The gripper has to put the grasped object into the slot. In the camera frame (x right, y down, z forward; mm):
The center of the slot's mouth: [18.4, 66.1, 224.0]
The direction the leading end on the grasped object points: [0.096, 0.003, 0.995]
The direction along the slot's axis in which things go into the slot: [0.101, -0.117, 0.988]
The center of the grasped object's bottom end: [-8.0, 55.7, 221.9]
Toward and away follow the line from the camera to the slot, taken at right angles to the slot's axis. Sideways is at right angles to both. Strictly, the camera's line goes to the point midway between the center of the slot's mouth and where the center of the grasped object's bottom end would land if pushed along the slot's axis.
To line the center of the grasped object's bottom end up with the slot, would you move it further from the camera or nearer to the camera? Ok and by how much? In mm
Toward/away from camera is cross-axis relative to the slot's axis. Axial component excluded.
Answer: further, 5.4 mm

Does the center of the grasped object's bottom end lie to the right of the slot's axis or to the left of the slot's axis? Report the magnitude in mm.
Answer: left, 27.7 mm

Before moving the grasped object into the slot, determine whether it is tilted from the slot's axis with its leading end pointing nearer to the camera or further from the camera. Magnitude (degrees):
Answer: further, 7 deg
